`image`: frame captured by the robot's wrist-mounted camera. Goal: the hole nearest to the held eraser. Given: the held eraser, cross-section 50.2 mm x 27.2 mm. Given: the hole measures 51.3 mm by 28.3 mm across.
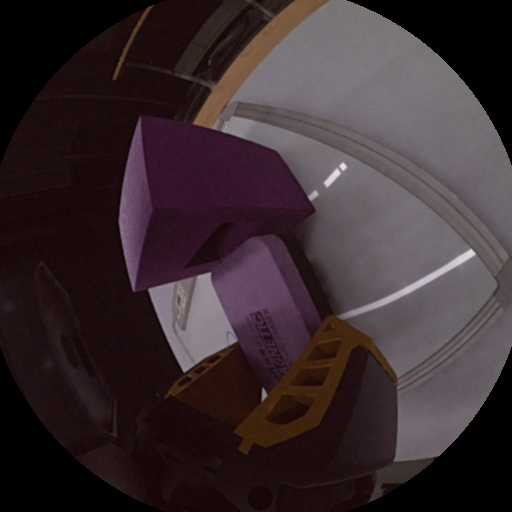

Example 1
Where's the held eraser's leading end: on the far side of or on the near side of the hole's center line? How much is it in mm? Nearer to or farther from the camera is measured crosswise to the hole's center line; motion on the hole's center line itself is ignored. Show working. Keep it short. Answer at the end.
Leading end at (245, 249), hole at (220, 246)
Gap along the axis ≈ 7.4 mm
Pushed straight in, it lands at (240, 237)
Its miss has a component of 0.5 px to the far side
Scale that way ≈ 0.55 px/mm
Offset = 0.5 / 0.55 = 0.9 mm
=> 0.9 mm to the far side
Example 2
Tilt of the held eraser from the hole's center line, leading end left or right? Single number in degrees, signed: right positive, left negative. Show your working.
Leading end at (245, 249)
50 mm back along its center line: (284, 331)
If it were straight, that would be at (284, 331)
The difference has a component of 0.8 px right
At about 1.85 px/mm, that's 0.8 / 1.85 = 0.4 mm
Its back end leans asin(0.4 / 50) = 0° that way
=> 0
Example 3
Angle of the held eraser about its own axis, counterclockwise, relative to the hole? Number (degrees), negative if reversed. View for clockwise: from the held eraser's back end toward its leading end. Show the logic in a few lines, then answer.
Across its leading end, its midline runs from (227, 264) to (270, 230)
Matched to the hole, that would run from (227, 263) to (269, 230)
So it's rolled about 2° clockwise
=> -2
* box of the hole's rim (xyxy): [183, 220, 265, 268]
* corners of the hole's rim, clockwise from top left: (221, 222), (265, 220), (219, 260), (183, 268)
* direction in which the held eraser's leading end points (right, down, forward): [-0.42, -0.89, 0.18]
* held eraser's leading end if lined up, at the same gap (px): (225, 258)
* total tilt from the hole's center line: 1 degree
